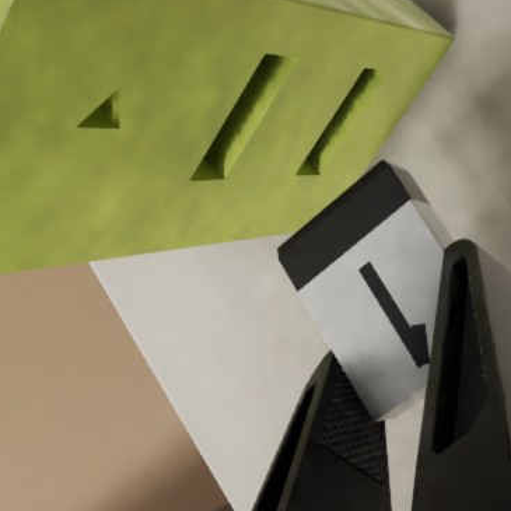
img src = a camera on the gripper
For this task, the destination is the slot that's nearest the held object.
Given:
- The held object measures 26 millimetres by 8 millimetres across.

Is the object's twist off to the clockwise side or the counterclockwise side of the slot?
clockwise
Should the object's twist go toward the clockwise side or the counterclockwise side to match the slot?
counterclockwise
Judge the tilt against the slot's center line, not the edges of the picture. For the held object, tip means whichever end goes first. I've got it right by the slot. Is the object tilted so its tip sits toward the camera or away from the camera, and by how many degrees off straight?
Tip away from the camera, 2°
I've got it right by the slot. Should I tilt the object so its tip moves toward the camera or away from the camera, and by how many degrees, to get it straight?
Tip toward the camera, 2°
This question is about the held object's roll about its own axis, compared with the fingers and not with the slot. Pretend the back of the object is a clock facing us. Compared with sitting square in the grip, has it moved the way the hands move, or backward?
It has moved the way the hands move, 7°.
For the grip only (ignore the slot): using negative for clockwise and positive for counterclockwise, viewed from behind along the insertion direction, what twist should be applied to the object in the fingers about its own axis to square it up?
7°
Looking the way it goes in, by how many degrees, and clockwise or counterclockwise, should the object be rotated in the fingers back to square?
It should be rotated 7° counterclockwise back to square.
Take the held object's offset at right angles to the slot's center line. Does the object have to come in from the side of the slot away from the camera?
No
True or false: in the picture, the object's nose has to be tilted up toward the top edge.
False
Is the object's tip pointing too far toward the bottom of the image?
No
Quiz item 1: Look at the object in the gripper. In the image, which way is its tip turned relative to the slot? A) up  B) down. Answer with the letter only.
A
